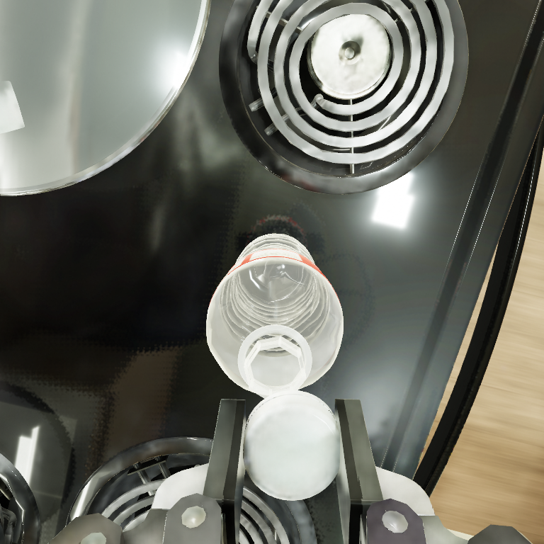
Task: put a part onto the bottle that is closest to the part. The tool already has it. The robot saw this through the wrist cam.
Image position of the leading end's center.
x=291, y=435

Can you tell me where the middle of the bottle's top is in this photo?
x=275, y=372

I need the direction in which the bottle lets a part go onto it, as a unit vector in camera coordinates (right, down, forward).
[0.02, -0.19, 0.98]

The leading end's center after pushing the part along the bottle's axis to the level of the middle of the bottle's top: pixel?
x=289, y=387

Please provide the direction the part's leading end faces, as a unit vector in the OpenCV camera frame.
[0.04, -0.05, 1.00]

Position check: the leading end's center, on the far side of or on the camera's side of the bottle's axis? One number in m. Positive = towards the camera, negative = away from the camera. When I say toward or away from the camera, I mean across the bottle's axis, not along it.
-0.0059

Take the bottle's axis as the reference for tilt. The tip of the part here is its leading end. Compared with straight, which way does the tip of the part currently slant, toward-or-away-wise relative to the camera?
Away from the camera

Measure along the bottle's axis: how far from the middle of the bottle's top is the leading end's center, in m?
0.0315 m

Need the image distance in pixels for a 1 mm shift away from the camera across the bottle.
2.6
